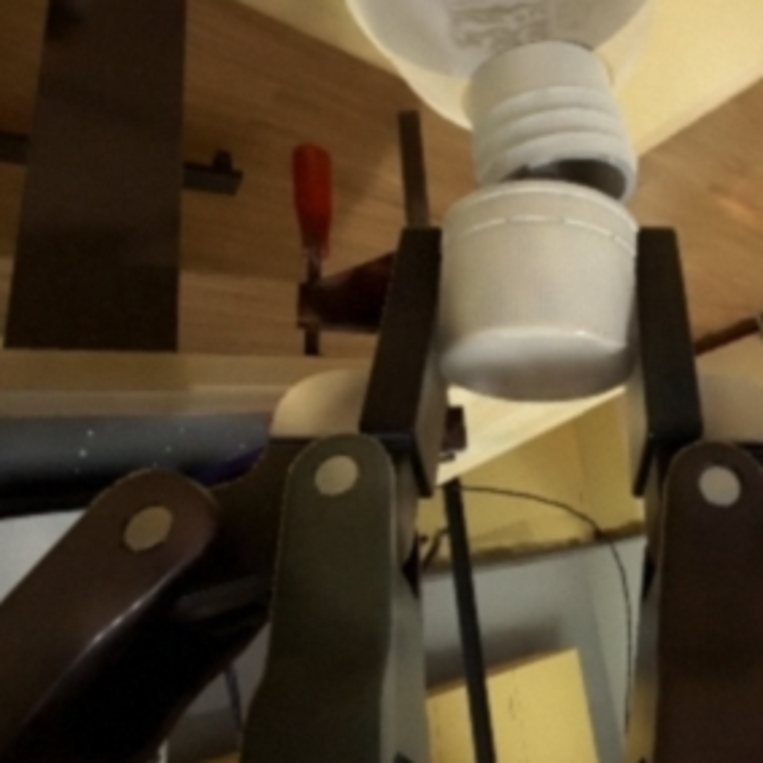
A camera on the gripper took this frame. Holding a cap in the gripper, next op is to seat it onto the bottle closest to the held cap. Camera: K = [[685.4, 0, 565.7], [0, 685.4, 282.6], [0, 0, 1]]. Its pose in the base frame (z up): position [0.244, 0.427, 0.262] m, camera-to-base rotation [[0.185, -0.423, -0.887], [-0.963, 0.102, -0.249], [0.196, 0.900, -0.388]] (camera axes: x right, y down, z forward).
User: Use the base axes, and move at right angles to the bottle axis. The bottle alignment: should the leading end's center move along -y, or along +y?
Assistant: -y
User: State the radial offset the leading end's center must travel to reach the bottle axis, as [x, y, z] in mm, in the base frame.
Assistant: [3.6, -4.0, 0.0]
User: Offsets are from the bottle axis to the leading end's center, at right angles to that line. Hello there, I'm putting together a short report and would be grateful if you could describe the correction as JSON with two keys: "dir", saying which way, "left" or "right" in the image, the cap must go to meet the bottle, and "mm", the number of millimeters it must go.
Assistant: {"dir": "right", "mm": 4.8}
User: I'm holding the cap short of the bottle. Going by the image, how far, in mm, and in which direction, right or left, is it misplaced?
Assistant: 4.8 mm, left
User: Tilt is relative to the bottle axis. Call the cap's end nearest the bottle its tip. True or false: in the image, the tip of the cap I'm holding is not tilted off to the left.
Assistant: True
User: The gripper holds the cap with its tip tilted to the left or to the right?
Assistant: The tip is tilted to the right.
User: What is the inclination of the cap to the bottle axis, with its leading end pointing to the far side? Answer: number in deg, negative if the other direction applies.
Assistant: 6.4
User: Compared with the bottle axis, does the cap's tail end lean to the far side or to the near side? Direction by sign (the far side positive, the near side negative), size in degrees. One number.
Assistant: -6.4
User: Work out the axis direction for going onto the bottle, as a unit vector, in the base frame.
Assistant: [0.00, 0.00, -1.00]
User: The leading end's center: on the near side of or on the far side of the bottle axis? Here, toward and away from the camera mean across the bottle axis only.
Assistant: Far side
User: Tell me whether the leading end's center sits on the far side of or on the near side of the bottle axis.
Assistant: Far side
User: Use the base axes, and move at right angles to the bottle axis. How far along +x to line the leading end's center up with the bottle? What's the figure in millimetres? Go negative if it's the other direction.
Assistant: 3.6
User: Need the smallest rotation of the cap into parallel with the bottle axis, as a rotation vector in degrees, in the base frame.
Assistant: [12, -3, 0]
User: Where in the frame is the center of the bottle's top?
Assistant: (561, 197)
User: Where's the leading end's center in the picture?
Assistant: (540, 238)
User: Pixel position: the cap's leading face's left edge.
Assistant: (443, 243)
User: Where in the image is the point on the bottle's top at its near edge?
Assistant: (554, 154)
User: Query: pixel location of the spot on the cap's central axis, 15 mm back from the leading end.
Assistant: (538, 321)
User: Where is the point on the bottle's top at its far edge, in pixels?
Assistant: (567, 231)
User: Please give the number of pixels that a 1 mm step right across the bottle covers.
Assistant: 6.1
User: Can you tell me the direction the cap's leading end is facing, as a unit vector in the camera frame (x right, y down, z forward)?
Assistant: [0.01, -0.88, 0.48]
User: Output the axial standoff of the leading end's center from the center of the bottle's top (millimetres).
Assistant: 5.4 mm
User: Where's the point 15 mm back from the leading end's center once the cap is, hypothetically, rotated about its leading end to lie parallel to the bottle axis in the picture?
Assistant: (558, 323)
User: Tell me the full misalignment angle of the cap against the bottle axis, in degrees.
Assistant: 12.8°
